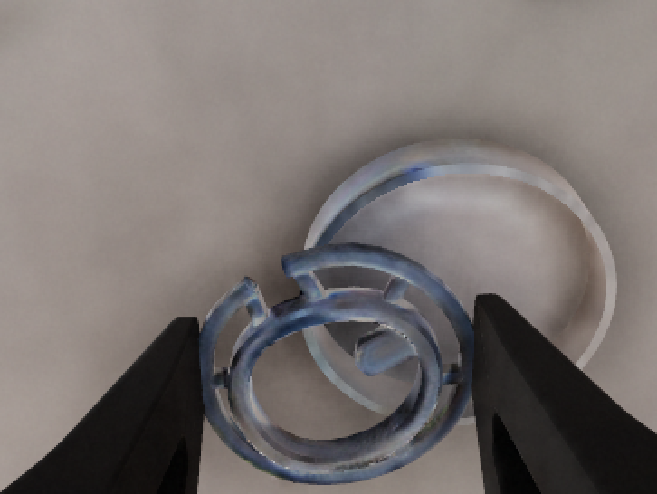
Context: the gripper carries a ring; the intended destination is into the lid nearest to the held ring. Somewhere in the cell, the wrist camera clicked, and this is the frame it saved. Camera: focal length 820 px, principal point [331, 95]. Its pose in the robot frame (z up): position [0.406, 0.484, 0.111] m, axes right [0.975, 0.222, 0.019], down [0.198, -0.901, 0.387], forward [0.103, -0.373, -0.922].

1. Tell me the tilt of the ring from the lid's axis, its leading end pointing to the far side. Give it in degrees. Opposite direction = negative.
1

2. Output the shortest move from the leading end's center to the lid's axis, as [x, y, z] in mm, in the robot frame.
[18.5, 5.3, 0.0]

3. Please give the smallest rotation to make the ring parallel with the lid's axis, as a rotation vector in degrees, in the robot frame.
[1, 0, 0]

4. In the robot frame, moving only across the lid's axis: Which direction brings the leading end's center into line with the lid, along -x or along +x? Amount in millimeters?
18.5 mm +x

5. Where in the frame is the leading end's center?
[331, 363]

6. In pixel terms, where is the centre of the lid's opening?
[457, 304]

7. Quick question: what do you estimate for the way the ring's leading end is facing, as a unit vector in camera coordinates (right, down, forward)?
[-0.01, -0.38, 0.93]

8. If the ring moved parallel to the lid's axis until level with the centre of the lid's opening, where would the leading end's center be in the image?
[329, 311]

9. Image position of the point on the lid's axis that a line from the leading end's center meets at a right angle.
[471, 356]
